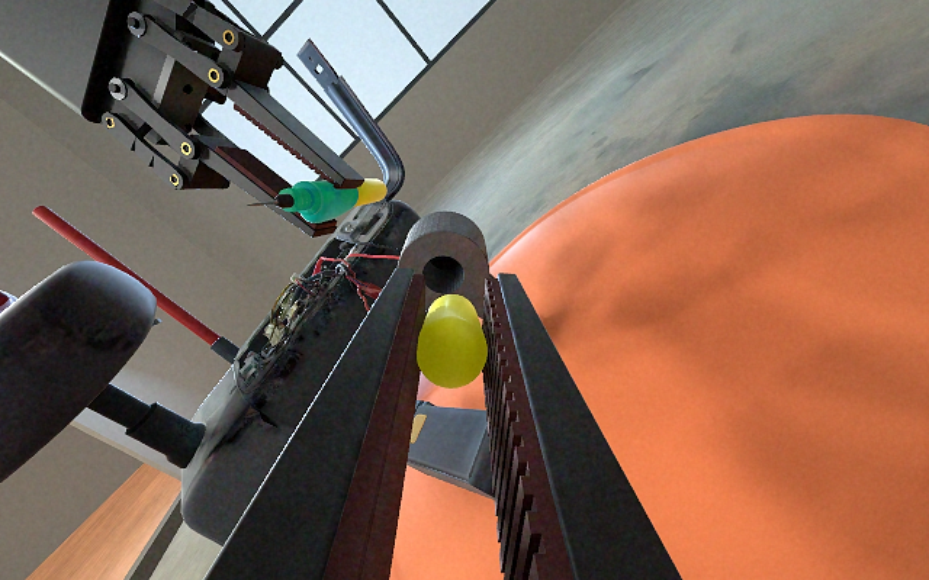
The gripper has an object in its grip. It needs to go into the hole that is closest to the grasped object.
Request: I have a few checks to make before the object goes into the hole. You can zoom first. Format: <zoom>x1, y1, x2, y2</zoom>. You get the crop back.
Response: <zoom>230, 210, 590, 570</zoom>
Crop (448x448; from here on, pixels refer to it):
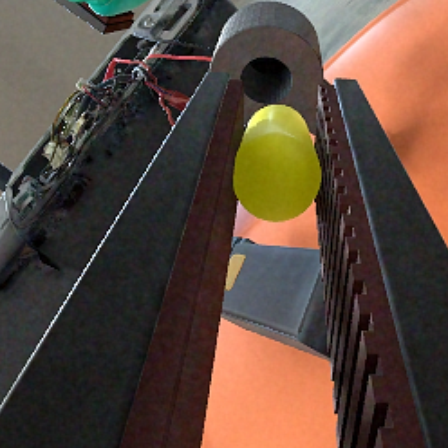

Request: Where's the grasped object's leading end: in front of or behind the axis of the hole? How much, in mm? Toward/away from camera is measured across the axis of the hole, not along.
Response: in front, 4.4 mm

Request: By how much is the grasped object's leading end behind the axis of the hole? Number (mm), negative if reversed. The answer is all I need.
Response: -4.4

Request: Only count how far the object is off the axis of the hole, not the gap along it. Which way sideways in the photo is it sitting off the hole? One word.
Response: right

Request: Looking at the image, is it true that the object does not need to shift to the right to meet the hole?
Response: Yes

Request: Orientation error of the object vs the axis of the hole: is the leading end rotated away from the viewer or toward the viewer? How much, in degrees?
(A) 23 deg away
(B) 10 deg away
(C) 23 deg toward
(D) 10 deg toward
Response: A

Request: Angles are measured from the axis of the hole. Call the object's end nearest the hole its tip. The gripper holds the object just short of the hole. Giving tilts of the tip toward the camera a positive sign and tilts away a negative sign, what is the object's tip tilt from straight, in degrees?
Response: -23°
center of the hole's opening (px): (266, 81)
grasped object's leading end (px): (277, 135)
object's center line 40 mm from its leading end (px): (276, 170)
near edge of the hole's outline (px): (268, 56)
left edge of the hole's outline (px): (240, 79)
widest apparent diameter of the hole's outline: 53 px
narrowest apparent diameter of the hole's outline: 47 px
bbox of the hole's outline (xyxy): [240, 56, 292, 104]
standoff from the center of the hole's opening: 41.7 mm
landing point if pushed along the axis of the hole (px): (279, 70)
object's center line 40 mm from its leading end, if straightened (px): (272, 247)
